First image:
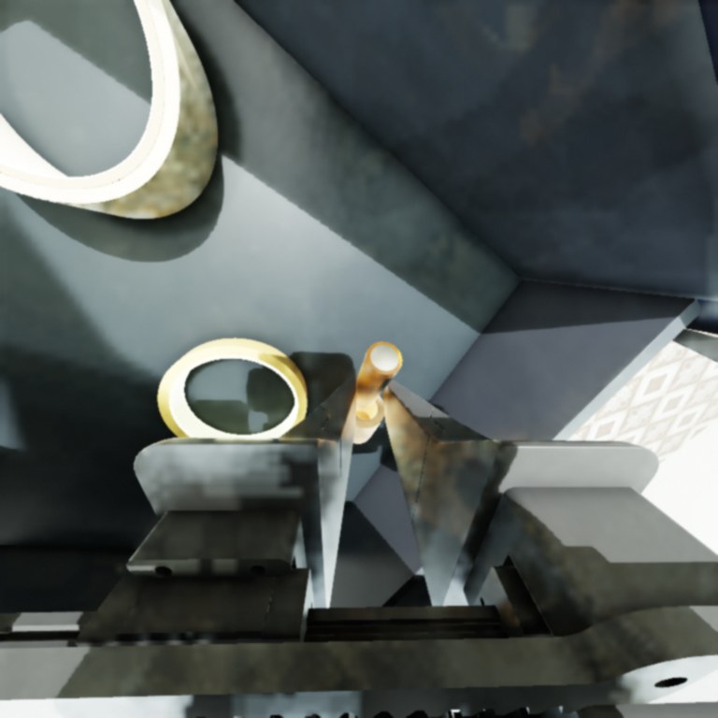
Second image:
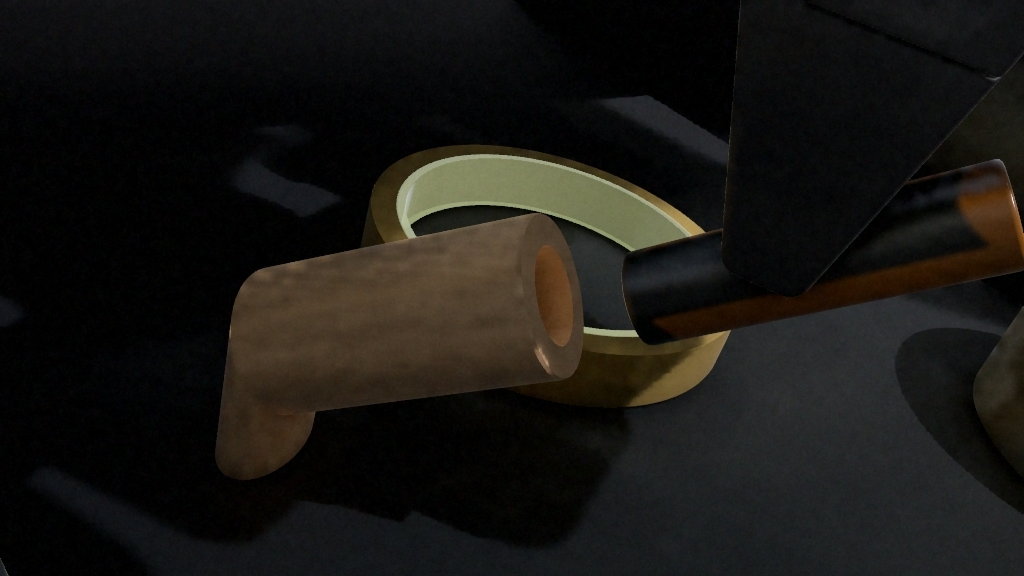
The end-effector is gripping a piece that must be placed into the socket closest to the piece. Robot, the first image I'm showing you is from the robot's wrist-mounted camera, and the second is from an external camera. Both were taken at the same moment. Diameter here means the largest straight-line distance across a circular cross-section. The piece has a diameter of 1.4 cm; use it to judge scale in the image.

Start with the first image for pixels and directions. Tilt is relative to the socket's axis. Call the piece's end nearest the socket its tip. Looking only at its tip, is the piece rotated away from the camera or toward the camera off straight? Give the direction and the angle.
Away from the camera, 3°

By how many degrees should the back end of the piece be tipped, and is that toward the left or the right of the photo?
4°, toward the left.

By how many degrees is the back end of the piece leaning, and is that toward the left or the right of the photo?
4°, toward the right.

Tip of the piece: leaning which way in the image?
Left

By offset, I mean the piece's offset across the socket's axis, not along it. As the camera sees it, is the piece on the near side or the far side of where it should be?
the far side

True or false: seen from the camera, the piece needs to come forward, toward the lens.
True

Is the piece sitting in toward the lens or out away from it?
out

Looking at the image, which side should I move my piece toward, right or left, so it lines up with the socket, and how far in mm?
Right, 3.6 mm

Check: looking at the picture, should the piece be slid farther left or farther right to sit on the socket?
Farther right

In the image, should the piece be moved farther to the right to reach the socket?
Yes
